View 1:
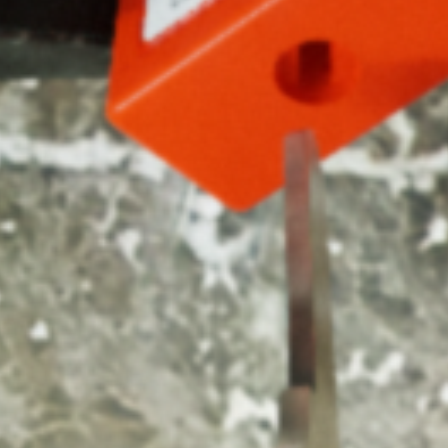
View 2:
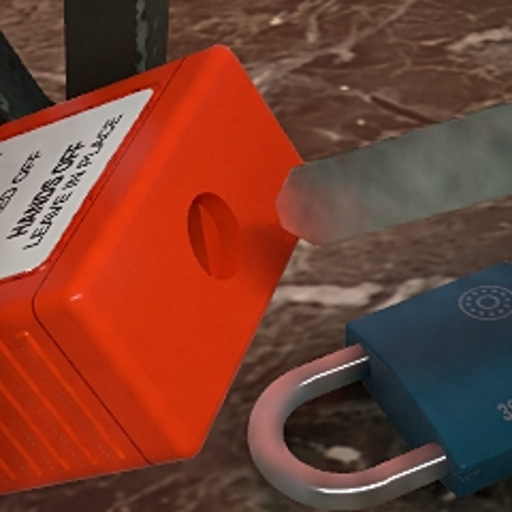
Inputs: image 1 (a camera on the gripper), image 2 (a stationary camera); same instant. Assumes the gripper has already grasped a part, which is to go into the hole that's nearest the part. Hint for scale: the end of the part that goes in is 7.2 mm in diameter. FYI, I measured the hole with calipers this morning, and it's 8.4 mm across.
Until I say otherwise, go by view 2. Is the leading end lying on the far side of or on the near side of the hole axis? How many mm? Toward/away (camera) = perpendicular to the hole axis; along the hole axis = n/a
1.6 mm to the near side
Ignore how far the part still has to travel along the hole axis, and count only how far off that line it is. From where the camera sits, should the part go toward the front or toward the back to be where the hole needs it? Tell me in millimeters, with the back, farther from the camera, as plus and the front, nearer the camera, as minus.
+1.6 mm
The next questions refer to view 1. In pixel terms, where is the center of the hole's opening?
(317, 72)
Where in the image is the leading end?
(303, 139)
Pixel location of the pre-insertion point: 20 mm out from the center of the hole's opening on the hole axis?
(327, 237)
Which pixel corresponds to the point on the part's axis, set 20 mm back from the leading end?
(310, 325)
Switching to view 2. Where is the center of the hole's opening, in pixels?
(215, 236)
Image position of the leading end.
(282, 213)
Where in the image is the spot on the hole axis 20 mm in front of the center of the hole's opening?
(402, 182)
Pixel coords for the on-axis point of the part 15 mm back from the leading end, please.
(429, 170)
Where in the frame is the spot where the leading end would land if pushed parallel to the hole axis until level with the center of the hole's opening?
(205, 235)
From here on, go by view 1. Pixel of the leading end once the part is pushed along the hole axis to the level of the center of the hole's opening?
(300, 73)
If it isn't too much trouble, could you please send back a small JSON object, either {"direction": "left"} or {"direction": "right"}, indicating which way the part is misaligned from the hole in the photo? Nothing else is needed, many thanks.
{"direction": "left"}
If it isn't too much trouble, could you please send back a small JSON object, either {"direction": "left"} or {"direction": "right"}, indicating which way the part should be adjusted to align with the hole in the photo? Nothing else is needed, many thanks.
{"direction": "right"}
